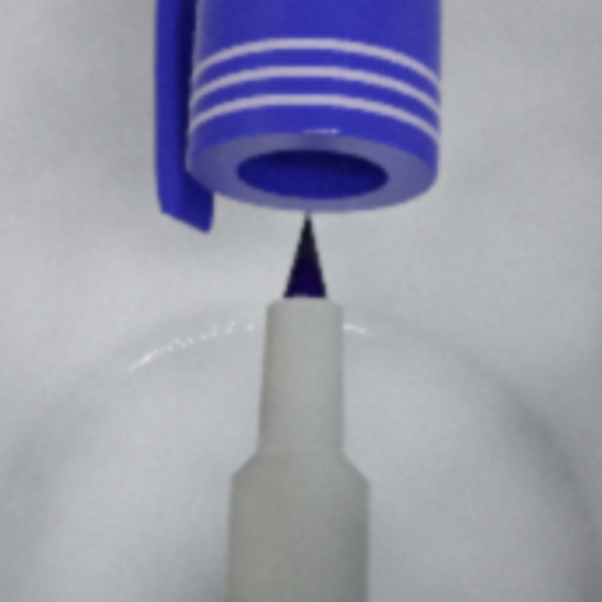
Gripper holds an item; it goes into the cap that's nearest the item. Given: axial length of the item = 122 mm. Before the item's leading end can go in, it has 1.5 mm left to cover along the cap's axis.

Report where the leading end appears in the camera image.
(308, 207)
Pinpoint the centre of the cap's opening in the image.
(312, 174)
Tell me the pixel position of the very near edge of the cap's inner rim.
(313, 149)
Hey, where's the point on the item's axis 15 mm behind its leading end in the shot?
(302, 402)
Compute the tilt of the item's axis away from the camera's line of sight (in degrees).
67
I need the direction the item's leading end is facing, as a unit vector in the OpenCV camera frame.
[0.03, -0.97, 0.25]
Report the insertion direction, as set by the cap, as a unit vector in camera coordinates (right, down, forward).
[0.05, -0.99, 0.16]
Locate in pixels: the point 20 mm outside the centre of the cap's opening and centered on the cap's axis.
(299, 447)
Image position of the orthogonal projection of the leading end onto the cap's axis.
(311, 195)
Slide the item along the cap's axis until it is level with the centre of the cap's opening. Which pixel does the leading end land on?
(309, 188)
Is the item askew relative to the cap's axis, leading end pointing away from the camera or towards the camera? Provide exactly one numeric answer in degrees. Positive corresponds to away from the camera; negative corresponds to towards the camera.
5
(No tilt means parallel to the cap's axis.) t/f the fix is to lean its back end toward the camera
false
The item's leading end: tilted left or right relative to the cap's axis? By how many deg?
1° left
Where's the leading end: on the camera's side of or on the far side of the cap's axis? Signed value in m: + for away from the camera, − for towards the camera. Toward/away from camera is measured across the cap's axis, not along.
0.0030
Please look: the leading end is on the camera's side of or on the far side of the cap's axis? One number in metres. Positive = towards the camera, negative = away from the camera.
-0.0030
